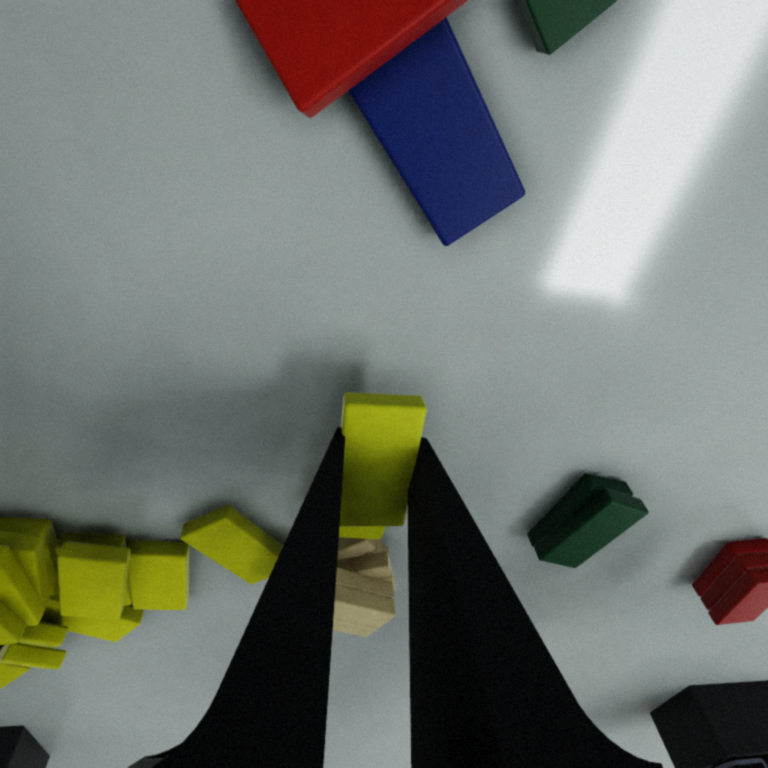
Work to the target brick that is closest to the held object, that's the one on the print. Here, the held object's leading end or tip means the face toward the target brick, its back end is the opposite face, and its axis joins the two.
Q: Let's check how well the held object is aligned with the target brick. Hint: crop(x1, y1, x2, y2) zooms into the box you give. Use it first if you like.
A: crop(120, 180, 570, 630)
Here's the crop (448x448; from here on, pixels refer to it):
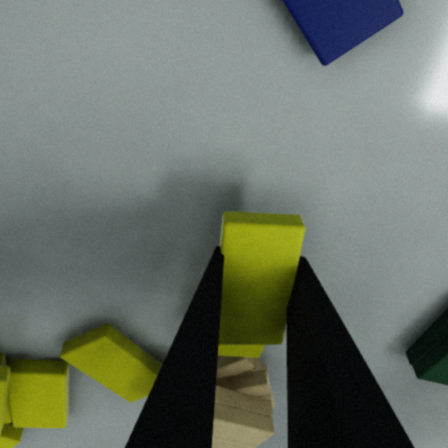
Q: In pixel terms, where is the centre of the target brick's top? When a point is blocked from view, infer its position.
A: (245, 321)
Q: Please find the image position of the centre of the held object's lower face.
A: (253, 274)
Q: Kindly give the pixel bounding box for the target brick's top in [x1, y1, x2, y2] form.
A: [201, 275, 294, 359]
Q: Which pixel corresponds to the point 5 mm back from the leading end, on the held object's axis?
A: (255, 285)
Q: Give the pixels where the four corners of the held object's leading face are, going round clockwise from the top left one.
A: (222, 209), (301, 213), (279, 329), (210, 329)
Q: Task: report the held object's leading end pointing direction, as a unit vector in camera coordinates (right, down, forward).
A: [-0.13, -0.49, 0.86]
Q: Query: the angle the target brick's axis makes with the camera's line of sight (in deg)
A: 53.4°
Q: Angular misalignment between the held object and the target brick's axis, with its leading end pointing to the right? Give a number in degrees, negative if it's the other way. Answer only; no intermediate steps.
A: -1.8
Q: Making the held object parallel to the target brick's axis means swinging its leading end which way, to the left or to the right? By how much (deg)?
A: Right, 1.8°
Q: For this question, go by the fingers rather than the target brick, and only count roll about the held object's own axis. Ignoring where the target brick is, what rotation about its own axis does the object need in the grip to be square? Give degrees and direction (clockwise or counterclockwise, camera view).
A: 6.3° clockwise
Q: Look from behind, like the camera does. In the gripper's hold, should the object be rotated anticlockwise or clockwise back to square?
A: It should be rotated clockwise by 6.3 degrees.
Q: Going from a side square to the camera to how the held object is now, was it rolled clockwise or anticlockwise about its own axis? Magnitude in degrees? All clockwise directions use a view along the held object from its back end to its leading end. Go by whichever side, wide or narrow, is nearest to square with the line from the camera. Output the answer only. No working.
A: Clockwise, 14.6°
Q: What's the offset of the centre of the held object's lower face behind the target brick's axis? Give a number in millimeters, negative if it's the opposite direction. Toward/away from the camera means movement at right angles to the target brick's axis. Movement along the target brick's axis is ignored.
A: -29.0
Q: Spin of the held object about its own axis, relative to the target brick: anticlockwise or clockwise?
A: Anticlockwise
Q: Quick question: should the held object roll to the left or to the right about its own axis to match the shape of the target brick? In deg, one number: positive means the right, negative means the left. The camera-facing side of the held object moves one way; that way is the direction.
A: 6.5
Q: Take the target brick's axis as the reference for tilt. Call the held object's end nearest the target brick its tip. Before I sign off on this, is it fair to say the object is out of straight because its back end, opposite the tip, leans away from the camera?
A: No
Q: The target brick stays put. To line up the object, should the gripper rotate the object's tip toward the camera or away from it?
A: Rotate the tip 9.5° toward the camera.
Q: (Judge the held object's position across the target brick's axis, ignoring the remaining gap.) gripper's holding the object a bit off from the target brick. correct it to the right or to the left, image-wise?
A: to the left
